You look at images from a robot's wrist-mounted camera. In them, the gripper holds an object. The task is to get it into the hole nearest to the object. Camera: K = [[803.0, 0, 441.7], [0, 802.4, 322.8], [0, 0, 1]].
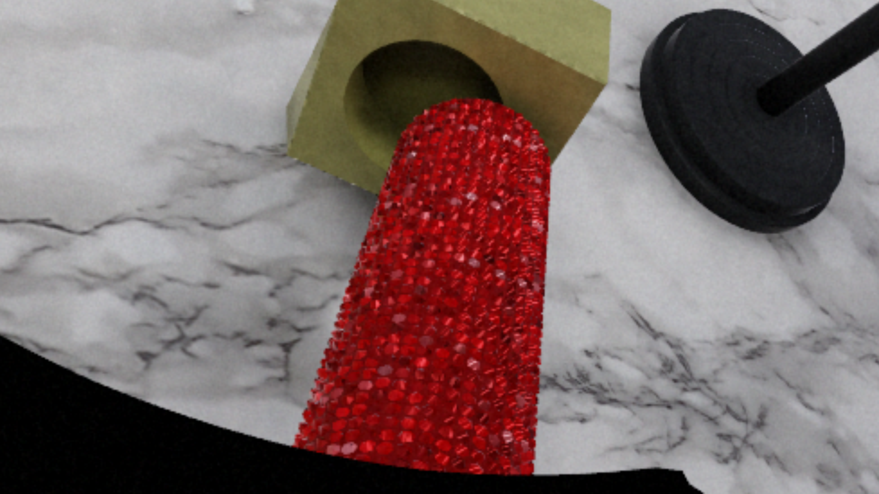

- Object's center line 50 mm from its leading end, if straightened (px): [440, 304]
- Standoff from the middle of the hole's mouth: 3.8 mm
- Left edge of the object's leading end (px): [400, 144]
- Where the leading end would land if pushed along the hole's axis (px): [475, 155]
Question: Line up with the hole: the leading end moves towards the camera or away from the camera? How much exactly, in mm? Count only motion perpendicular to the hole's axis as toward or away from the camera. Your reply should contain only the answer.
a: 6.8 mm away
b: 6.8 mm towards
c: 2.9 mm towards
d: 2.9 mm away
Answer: b
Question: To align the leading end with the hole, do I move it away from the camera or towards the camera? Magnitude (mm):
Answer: Towards, 6.8 mm
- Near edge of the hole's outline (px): [441, 43]
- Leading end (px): [473, 164]
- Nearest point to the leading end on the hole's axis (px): [421, 125]
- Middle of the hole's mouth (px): [423, 117]
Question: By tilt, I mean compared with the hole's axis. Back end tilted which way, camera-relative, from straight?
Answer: Toward the camera.
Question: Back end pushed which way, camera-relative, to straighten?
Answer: Away from the camera.
